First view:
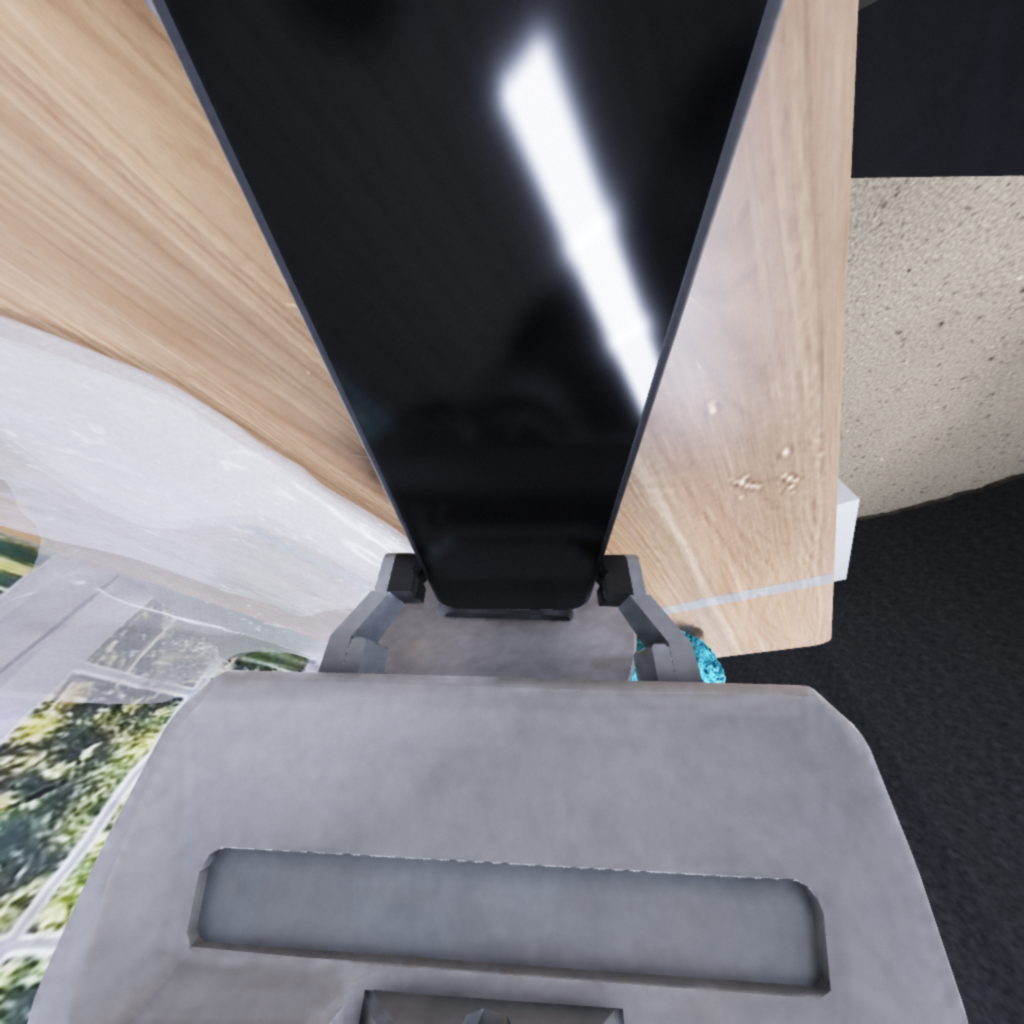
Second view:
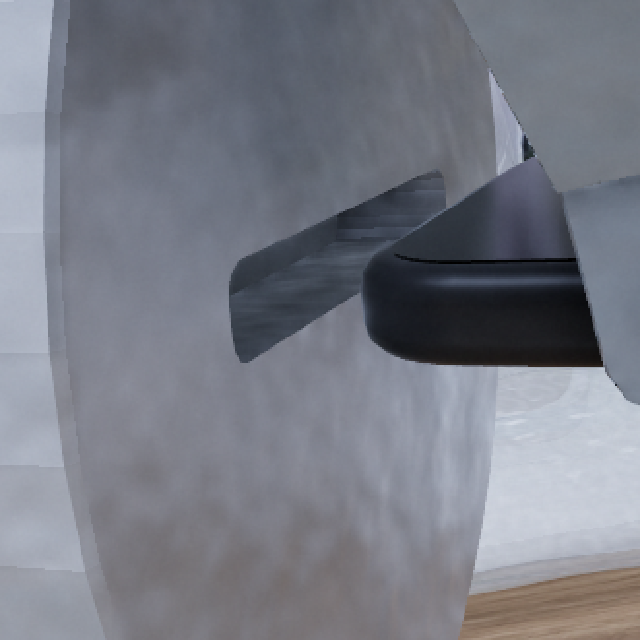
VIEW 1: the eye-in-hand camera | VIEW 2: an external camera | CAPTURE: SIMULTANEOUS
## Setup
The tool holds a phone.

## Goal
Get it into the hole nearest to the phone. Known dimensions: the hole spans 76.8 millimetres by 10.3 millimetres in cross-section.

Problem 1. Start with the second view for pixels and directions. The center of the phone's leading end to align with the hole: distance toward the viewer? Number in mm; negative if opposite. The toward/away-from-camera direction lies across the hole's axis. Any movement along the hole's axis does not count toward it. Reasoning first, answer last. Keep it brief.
The second view: leading end at (445, 239), hole at (358, 248)
The first view: leading end at (512, 603), hole at (504, 610)
Let g be the gap along the axis, d the offset away from the second view's camera, and s the offset downward in the second view
s ≈ -0.7 mm
In the second view it looks 9.8 mm out along the axis: 0.94 g + 0.33 d = 9.8
In the first view it looks 5.2 mm across the axis (right is positive): -0.92 d + 0.4 s = 5.2
Solving: g = 12.5 mm, d = -6.0 mm
Final answer: -6.0
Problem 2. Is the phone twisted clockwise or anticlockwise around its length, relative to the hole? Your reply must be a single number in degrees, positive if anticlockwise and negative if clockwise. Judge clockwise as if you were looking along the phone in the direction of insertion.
+2
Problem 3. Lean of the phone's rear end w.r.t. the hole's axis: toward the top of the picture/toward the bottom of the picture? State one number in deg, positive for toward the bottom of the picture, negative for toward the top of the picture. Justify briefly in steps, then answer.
Leading end at (445, 239)
10 mm back along its center line: (533, 237)
If it were straight, that would be at (534, 236)
The difference has a component of 0.4 px toward the bottom of the picture
At about 9.14 px/mm, that's 0.4 / 9.14 = 0.0 mm
Its rear end leans asin(0.0 / 10) = 0° that way
Final answer: 0
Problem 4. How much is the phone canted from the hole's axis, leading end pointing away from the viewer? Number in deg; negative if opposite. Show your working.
If it were straight, the phone would be seen about 74° from end-on
It's seen about 73° from end-on
Its rear end leans 74 - 73 = 1° toward the viewer, so its leading end points away from the viewer
Final answer: +1
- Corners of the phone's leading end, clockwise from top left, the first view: (455, 595), (572, 596), (573, 611), (452, 610)
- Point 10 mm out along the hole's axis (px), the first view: (502, 601)
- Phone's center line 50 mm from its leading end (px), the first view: (508, 546)
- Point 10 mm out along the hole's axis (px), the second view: (439, 245)
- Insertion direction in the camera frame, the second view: [-0.91, 0.01, 0.41]
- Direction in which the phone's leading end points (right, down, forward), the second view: [-0.91, 0.00, 0.43]
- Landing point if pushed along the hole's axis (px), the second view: (341, 242)
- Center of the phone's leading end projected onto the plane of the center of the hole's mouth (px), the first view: (514, 613)
